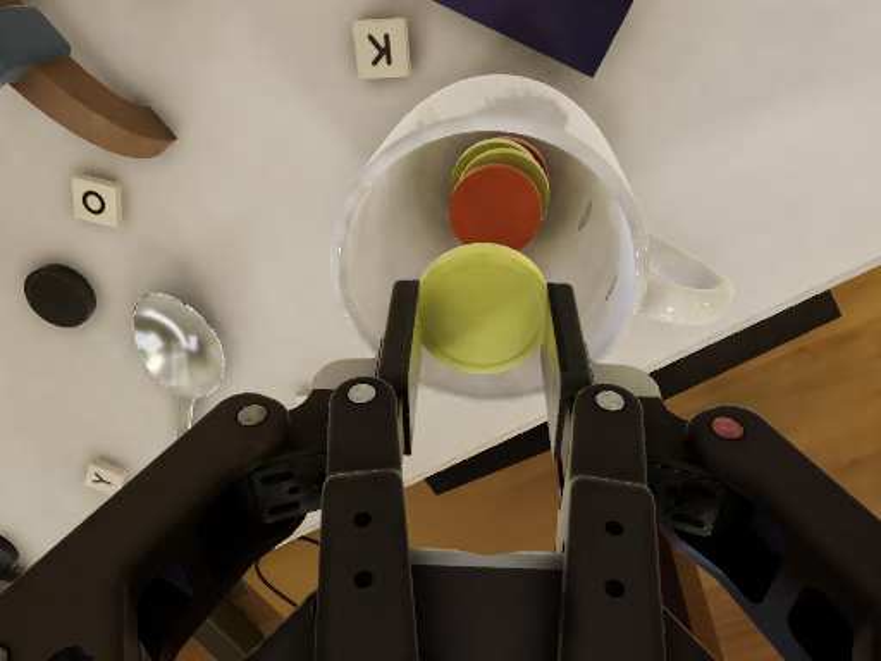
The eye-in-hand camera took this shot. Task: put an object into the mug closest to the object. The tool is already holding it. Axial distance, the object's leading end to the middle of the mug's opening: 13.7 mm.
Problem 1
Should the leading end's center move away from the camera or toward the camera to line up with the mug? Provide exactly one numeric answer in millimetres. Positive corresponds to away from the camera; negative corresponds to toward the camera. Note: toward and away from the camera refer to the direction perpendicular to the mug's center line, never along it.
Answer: -0.7

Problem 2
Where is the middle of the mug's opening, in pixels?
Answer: [485, 278]

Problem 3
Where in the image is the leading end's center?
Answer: [482, 305]

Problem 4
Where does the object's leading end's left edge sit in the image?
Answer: [414, 298]

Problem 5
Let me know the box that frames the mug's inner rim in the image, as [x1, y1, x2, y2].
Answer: [342, 131, 636, 396]

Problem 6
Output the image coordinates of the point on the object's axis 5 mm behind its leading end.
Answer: [482, 315]

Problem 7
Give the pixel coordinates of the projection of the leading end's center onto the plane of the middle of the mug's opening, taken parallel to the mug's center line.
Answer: [485, 280]

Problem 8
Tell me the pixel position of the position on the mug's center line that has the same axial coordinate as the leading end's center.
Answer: [482, 302]

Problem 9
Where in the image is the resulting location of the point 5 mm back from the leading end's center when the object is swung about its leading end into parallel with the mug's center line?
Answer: [480, 315]
